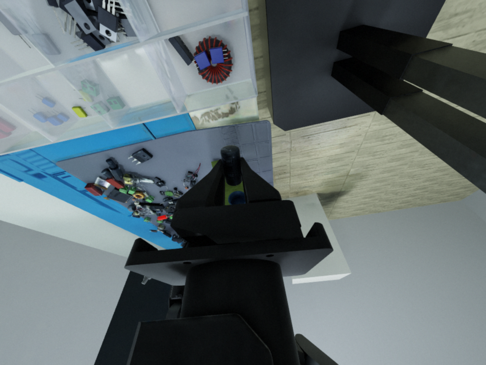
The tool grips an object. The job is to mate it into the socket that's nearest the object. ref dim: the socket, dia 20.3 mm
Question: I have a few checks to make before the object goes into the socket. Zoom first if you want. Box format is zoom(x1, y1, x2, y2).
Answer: zoom(210, 130, 310, 230)
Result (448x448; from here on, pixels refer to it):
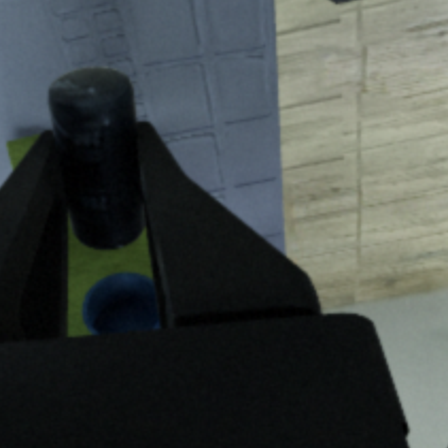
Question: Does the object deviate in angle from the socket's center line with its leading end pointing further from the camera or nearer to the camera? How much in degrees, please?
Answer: Nearer, 11°
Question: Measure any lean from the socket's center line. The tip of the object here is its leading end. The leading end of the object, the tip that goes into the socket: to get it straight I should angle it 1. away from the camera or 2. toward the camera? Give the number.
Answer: 1
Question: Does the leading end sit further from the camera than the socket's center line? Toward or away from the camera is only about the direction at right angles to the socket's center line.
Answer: Yes
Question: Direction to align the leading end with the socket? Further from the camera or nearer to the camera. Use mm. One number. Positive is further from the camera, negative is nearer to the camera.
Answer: -10.6
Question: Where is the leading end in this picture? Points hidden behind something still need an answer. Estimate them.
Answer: (110, 228)
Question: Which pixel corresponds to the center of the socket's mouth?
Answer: (124, 307)
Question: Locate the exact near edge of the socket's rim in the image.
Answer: (129, 340)
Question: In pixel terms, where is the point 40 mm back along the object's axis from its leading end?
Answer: (87, 86)
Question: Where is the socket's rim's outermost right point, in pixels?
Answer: (162, 301)
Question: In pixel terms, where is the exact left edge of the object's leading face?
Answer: (73, 234)
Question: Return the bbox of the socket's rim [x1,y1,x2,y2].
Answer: [86, 275, 162, 340]
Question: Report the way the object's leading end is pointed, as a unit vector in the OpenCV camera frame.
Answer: [0.08, 0.76, 0.64]
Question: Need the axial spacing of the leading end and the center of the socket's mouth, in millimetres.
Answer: 20.3 mm
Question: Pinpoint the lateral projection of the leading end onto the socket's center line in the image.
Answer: (117, 261)
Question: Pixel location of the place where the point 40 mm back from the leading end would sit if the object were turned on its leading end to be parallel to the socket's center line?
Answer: (91, 106)
